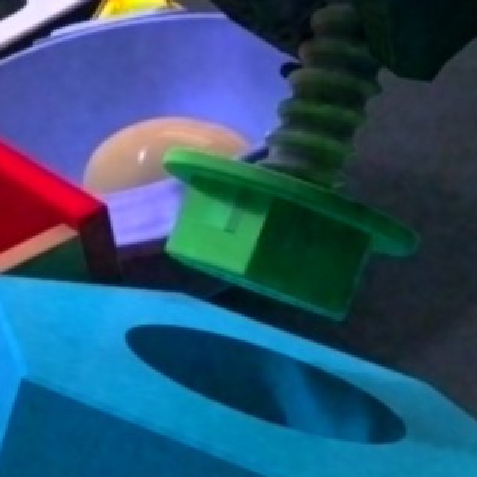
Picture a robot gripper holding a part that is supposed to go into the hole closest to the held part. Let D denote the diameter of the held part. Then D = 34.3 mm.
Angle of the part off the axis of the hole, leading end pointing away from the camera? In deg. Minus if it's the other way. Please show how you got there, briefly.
If it were straight, the part would be seen about 81° from end-on
It's seen about 92° from end-on
Its back end leans 92 - 81 = 11° away from the camera, so its leading end points toward the camera
Final answer: -11

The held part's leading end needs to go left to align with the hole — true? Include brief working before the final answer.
Leading end at (254, 287), hole at (264, 379)
Gap along the axis ≈ 9.7 mm
Pushed straight in, it lands at (230, 355)
Its miss has a component of 40.1 px left
Scale that way ≈ 7.74 px/mm
Offset = 40.1 / 7.74 = 5.2 mm
Final answer: no

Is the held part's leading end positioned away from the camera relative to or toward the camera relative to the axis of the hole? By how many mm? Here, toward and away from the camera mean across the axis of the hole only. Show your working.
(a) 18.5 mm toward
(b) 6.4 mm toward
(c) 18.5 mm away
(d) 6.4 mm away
Leading end at (254, 287), hole at (264, 379)
Gap along the axis ≈ 9.7 mm
Pushed straight in, it lands at (230, 355)
Its miss has a component of 11.3 px away from the camera
Scale that way ≈ 1.76 px/mm
Offset = 11.3 / 1.76 = 6.4 mm
Final answer: d

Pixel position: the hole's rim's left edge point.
(127, 330)

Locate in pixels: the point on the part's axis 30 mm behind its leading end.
(340, 68)

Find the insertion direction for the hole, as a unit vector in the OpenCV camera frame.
[-0.28, 0.91, 0.30]

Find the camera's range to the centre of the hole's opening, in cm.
14.9 cm

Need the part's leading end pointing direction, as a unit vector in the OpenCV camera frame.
[-0.35, 0.93, 0.11]

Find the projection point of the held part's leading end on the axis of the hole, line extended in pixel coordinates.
(290, 308)

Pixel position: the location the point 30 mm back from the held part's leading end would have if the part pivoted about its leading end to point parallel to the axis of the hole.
(337, 60)
